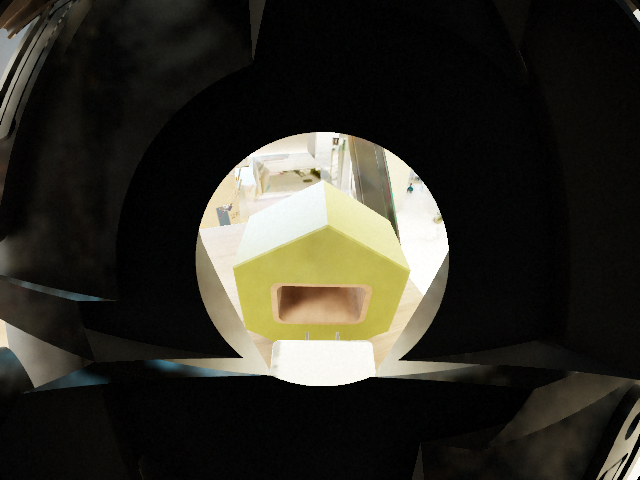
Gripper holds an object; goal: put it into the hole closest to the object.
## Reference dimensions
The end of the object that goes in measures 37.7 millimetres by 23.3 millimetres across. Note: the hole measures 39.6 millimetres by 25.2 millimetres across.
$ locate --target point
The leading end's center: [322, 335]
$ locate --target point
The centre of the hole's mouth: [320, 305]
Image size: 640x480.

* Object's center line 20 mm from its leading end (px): [322, 378]
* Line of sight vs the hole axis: 49.2 degrees
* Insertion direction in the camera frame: [-0.03, -0.58, 0.82]
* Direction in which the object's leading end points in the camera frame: [-0.01, -0.63, 0.78]
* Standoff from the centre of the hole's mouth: 16.5 mm
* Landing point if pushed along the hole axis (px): [320, 306]
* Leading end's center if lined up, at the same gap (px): [321, 335]
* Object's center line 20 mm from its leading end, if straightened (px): [323, 377]
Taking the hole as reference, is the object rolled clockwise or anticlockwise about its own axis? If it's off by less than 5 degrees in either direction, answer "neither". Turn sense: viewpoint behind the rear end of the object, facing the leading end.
neither
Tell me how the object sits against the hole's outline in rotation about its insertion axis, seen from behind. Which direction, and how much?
Counterclockwise, 2.3 degrees
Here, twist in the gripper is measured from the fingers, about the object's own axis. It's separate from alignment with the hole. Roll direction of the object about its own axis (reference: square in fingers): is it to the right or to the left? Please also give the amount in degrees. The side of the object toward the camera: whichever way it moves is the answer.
Right, 0.7 degrees
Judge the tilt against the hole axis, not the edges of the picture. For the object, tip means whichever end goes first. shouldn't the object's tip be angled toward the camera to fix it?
no
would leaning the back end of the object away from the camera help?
no
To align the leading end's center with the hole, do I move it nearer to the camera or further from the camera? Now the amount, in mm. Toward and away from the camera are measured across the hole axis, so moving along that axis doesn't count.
Nearer, 0.4 mm
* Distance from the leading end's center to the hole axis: 0.4 mm
